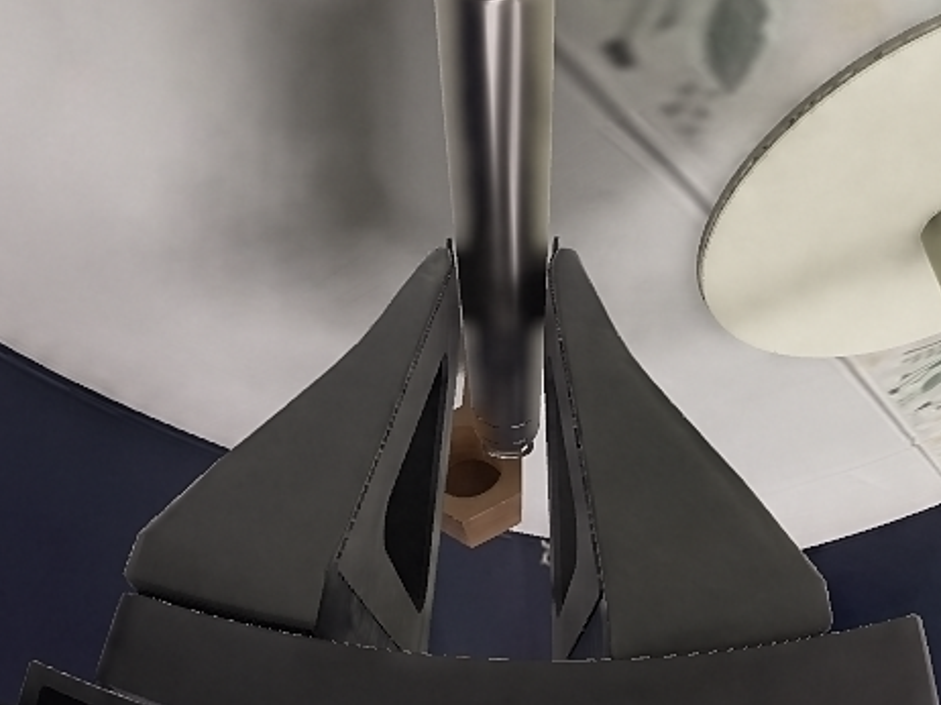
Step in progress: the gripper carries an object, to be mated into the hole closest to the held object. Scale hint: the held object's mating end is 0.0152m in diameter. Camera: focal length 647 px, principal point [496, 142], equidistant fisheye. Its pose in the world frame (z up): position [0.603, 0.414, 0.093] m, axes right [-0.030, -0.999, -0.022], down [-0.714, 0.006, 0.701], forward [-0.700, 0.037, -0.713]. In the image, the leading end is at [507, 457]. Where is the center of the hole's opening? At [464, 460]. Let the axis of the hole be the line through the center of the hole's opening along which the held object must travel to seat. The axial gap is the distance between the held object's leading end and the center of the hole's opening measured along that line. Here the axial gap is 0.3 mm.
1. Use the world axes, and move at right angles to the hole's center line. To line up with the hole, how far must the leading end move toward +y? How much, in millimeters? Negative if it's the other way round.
11
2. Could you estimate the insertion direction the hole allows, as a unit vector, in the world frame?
[-1.00, 0.00, 0.00]
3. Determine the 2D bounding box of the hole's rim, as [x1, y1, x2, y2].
[425, 425, 504, 497]
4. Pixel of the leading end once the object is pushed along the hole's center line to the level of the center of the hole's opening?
[507, 457]
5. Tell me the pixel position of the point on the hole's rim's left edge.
[425, 465]
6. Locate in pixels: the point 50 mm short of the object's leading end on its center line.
[504, 338]
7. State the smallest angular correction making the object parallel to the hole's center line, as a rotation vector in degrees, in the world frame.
[0, -10, 0]
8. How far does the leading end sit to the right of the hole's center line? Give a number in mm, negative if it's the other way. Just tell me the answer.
11
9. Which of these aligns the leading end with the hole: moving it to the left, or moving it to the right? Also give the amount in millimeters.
Left, 11 mm
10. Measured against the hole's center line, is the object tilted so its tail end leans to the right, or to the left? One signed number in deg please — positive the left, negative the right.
-2
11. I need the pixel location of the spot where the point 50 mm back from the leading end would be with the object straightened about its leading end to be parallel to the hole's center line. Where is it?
[503, 376]
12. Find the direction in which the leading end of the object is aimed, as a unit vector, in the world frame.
[-0.99, 0.00, 0.17]
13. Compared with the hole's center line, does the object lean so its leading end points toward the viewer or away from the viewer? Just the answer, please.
Toward
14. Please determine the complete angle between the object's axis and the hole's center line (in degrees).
10 degrees
